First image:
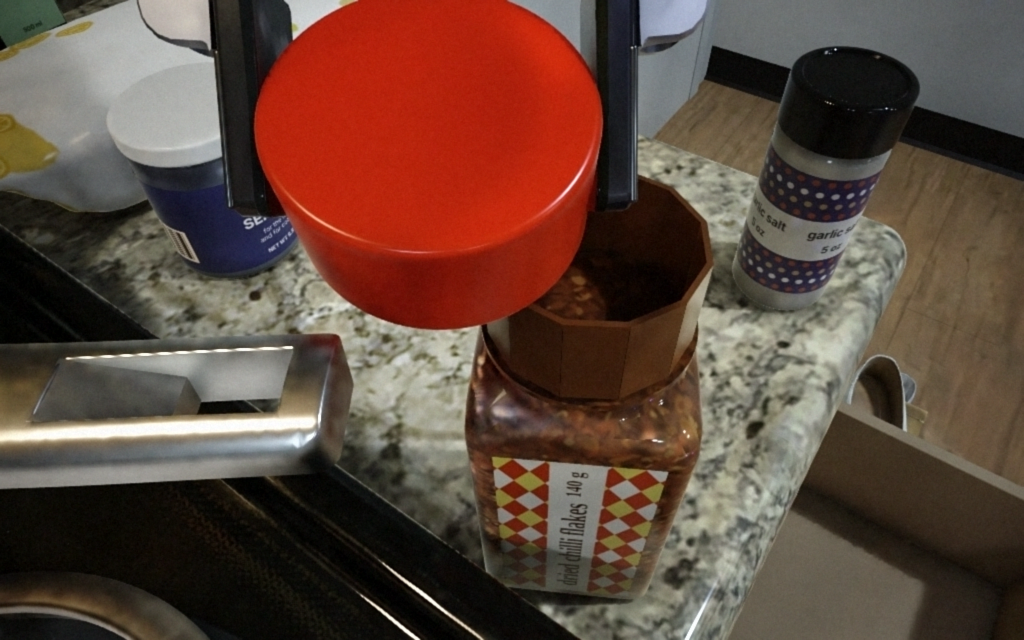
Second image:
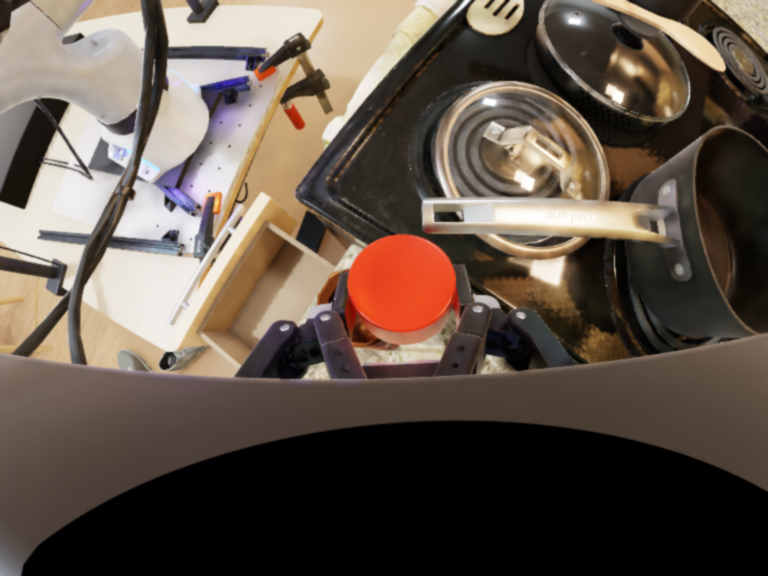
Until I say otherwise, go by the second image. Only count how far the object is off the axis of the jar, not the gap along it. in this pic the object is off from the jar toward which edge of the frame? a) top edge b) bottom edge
a

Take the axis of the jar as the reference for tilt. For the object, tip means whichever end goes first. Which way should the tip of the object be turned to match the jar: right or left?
Left

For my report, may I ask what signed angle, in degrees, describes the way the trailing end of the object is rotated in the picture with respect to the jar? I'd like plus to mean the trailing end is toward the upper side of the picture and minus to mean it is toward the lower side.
+16.1°

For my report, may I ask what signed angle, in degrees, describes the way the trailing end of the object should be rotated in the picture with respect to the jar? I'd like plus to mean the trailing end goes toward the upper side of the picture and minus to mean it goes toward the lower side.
-16.1°

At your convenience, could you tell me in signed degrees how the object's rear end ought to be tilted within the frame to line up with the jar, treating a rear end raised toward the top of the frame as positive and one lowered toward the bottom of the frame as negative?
-16.1°

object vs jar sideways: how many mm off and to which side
30.6 mm, right
